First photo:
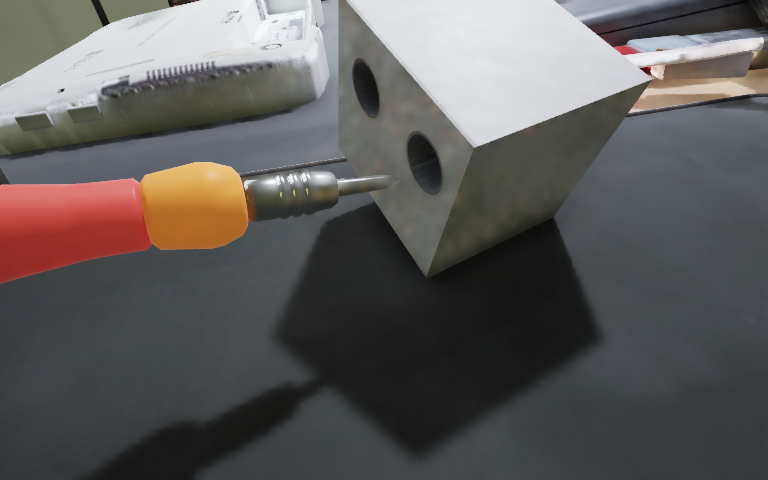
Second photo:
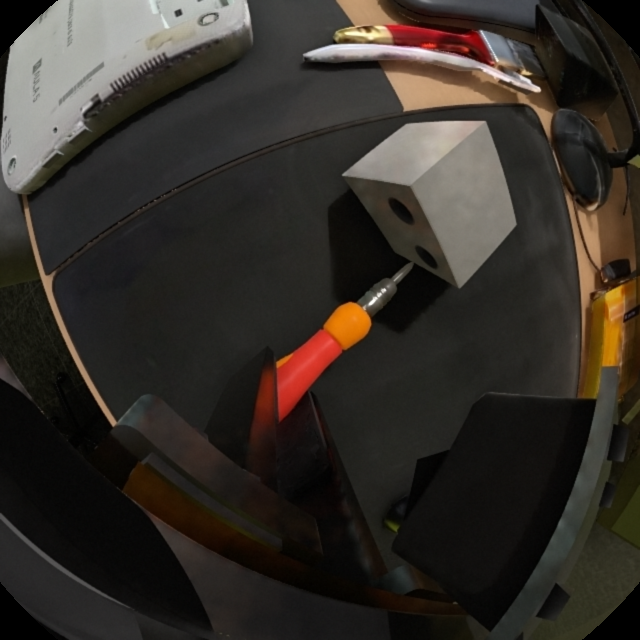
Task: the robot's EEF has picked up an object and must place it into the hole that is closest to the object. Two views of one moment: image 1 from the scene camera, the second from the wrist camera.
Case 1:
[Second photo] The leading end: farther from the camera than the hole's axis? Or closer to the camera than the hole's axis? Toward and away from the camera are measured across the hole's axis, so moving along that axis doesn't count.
Farther
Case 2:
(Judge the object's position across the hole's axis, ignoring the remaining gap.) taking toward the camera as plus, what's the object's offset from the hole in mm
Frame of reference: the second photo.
-2.0 mm
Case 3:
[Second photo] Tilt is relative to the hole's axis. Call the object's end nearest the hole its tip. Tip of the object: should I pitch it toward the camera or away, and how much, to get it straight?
Toward, 12.4°
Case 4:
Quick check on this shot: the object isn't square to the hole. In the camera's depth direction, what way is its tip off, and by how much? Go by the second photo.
Away from the camera, 12.4°
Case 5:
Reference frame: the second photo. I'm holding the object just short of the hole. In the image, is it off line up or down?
up
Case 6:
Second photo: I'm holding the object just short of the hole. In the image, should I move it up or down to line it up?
down
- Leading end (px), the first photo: [399, 179]
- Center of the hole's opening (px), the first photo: [423, 163]
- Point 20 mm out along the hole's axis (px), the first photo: [345, 193]
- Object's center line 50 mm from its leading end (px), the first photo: [159, 211]
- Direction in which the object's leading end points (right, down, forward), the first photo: [0.90, -0.17, 0.39]
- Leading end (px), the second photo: [413, 262]
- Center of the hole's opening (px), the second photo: [426, 257]
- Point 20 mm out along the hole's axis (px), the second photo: [397, 286]
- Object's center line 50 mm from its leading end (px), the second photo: [336, 335]
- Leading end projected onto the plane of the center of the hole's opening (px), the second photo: [421, 254]
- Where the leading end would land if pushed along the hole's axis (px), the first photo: [420, 171]
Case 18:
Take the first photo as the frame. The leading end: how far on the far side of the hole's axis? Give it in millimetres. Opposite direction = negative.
3.0
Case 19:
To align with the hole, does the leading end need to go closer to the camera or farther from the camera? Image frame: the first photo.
Closer
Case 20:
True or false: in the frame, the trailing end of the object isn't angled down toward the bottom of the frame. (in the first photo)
True
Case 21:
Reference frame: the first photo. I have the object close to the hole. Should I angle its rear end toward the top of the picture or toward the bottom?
Bottom
